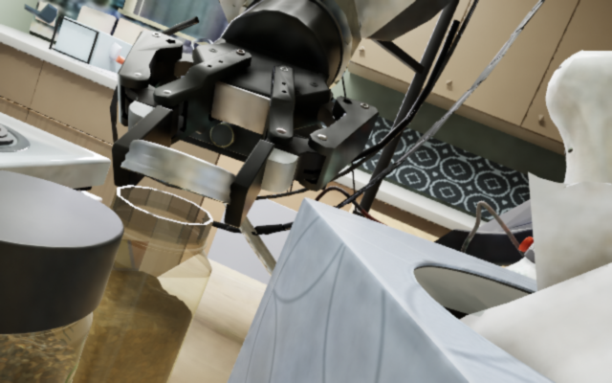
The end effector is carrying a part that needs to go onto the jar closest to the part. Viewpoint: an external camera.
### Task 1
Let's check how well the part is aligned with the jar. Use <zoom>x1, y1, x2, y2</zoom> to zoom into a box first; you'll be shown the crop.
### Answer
<zoom>60, 100, 260, 300</zoom>
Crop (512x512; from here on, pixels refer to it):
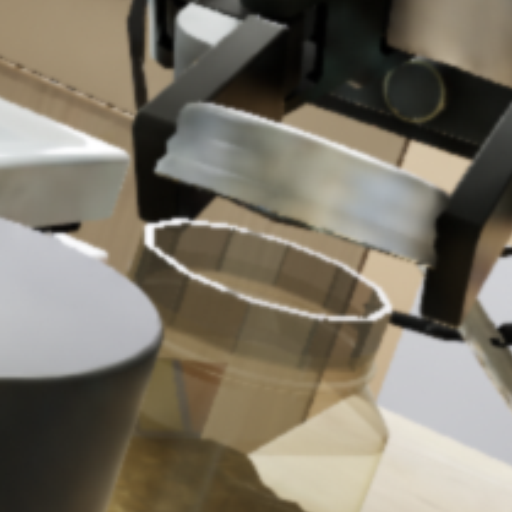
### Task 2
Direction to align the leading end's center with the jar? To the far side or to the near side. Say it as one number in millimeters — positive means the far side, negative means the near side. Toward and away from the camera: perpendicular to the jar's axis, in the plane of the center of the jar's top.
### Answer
-1.4
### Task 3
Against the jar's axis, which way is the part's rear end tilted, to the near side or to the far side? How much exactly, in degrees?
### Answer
Far side, 14°
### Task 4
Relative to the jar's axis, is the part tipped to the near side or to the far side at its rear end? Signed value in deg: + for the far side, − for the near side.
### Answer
14
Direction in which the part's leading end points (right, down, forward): [-0.32, 0.94, -0.10]
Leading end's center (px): [300, 223]
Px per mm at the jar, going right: 6.8
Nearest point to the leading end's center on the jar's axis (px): [288, 221]
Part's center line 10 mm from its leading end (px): [322, 162]
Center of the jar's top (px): [271, 268]
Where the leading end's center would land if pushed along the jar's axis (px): [283, 269]
